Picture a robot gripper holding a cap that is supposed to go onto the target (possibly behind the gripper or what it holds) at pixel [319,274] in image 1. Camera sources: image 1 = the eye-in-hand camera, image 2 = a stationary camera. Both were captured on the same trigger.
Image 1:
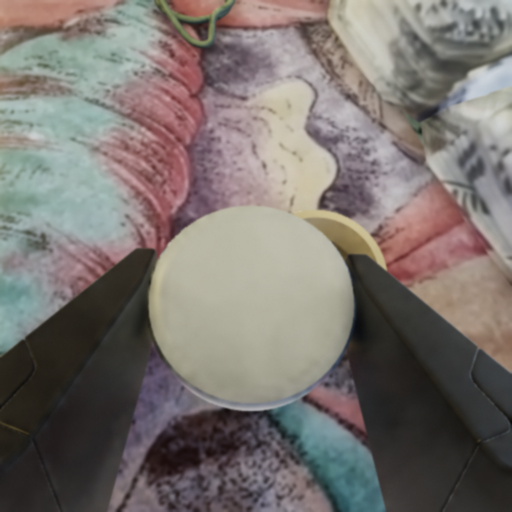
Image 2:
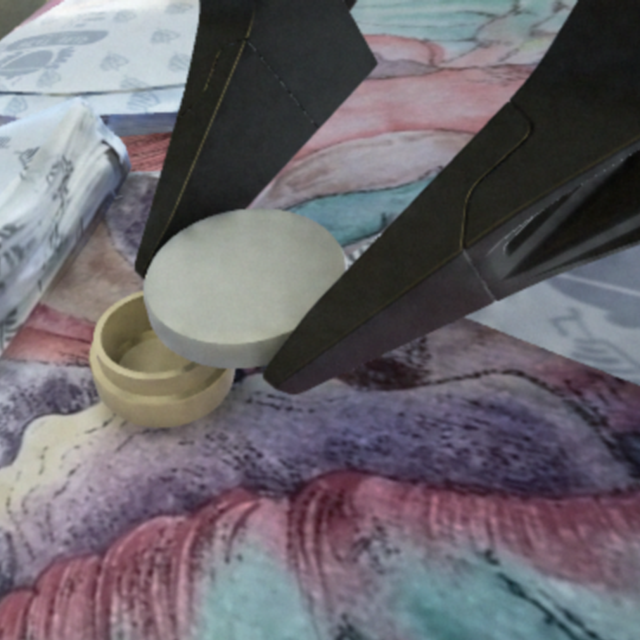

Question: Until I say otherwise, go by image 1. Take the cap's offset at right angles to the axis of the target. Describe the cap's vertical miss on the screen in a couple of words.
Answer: Too far down
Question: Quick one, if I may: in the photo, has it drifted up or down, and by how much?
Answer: Down, 11 mm
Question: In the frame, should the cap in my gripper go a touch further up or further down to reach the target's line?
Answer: up
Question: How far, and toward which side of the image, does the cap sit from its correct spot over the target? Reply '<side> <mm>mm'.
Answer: left 18mm
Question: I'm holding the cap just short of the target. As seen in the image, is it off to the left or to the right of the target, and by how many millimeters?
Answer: To the left, 18 mm
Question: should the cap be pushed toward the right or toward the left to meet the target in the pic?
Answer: toward the right
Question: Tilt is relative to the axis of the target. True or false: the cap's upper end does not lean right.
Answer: true
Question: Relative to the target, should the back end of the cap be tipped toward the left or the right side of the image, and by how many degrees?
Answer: Toward the right side, 1.9 degrees
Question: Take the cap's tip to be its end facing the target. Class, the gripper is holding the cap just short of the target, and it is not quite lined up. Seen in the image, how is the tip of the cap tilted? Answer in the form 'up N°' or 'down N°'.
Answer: down 6.9°
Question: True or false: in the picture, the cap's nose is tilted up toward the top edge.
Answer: False
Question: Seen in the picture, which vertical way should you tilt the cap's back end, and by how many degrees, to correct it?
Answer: Down, 6.9°
